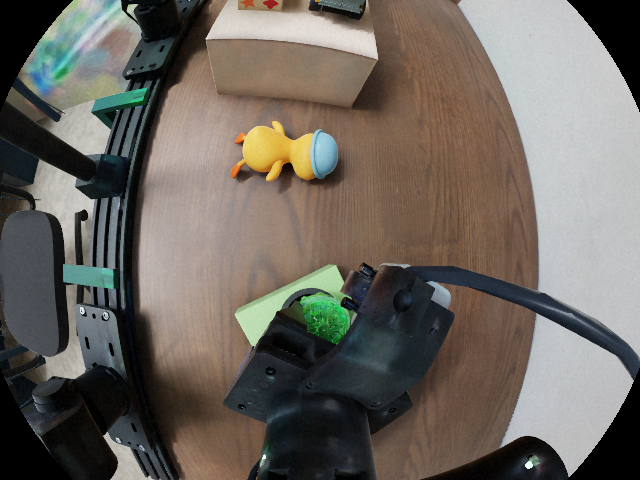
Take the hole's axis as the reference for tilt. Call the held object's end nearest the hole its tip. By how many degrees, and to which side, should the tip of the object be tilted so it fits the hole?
3.2° to the left

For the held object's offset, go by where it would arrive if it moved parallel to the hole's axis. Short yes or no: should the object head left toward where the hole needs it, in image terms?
Yes

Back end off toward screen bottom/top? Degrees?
Toward screen bottom, 4.6°

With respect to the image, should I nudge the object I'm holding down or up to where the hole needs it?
down

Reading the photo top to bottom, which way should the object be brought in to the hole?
Toward the bottom

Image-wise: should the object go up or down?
Down
